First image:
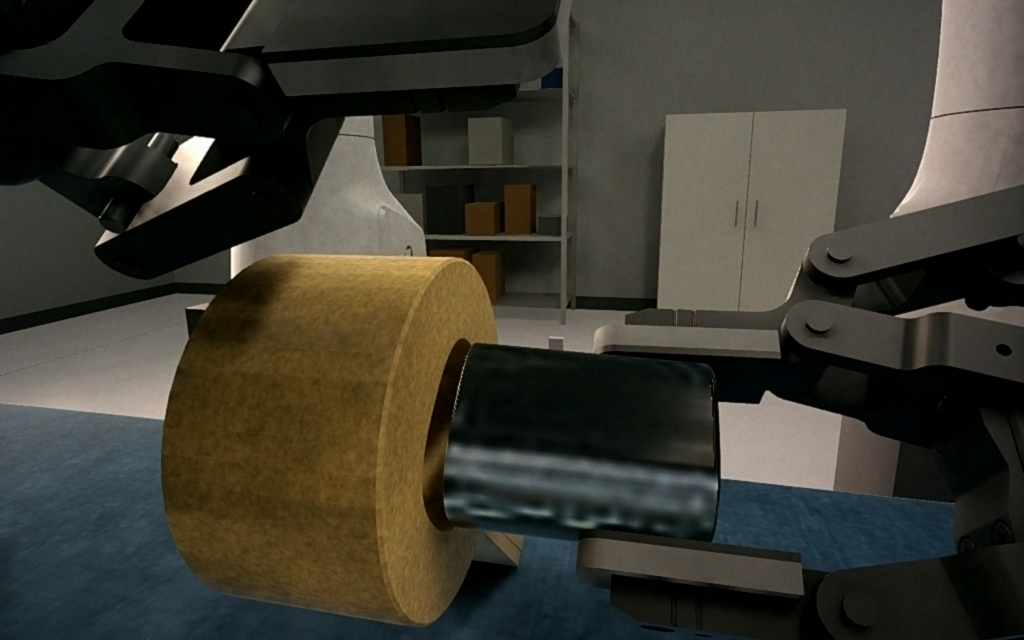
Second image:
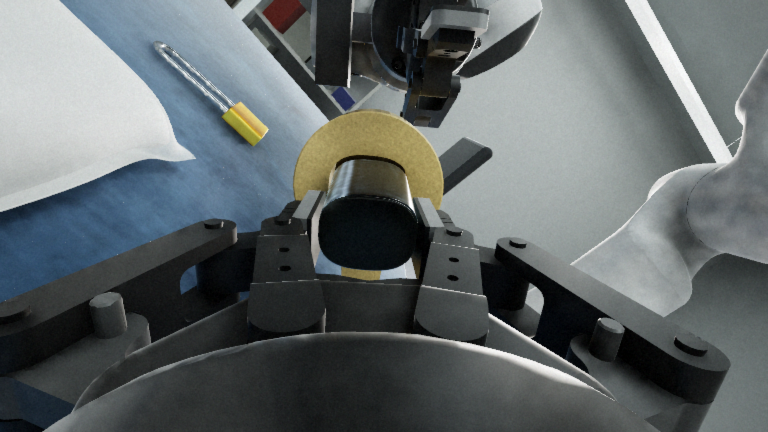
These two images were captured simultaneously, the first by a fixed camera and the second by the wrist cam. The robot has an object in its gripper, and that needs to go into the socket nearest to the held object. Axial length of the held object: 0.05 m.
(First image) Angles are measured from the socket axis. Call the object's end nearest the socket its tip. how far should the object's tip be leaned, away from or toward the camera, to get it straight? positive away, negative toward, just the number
+5°
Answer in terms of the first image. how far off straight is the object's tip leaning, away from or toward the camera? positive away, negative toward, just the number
-5°
